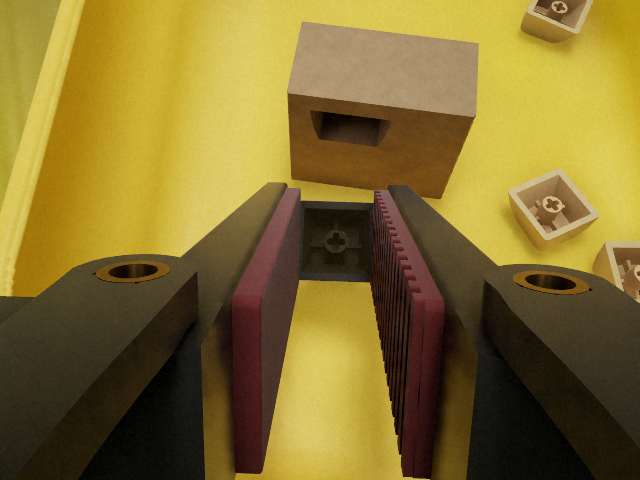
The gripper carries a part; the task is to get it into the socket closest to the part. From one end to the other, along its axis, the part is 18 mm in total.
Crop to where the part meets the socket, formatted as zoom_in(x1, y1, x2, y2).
zoom_in(250, 100, 510, 360)
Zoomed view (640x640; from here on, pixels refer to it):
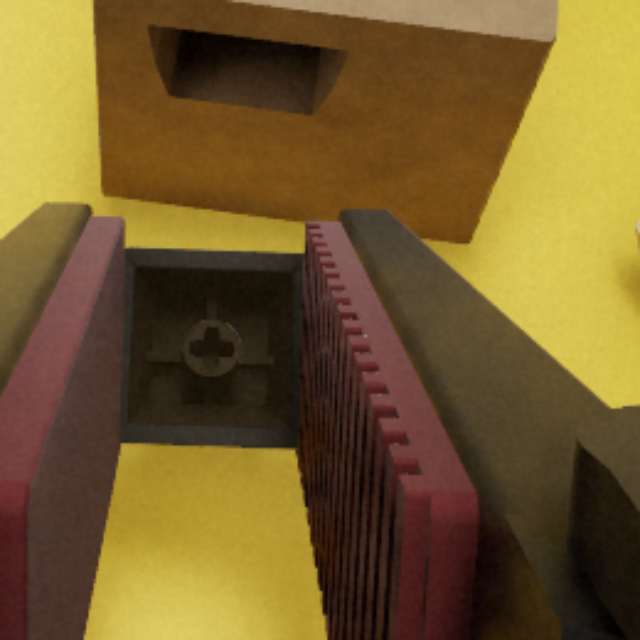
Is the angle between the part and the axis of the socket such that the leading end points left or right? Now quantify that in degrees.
left, 7°
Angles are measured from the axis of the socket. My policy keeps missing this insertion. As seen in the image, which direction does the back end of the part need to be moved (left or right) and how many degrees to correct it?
Left, 7 degrees
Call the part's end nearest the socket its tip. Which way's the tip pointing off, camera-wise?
Toward the camera.
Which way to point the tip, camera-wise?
Away from the camera.
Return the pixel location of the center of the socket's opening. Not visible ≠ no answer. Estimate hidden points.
(244, 73)
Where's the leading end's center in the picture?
(213, 262)
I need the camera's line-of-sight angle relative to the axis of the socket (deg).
54°
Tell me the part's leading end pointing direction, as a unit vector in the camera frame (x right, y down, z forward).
[0.03, -0.97, 0.24]
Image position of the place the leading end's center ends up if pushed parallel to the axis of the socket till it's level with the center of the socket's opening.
(242, 73)
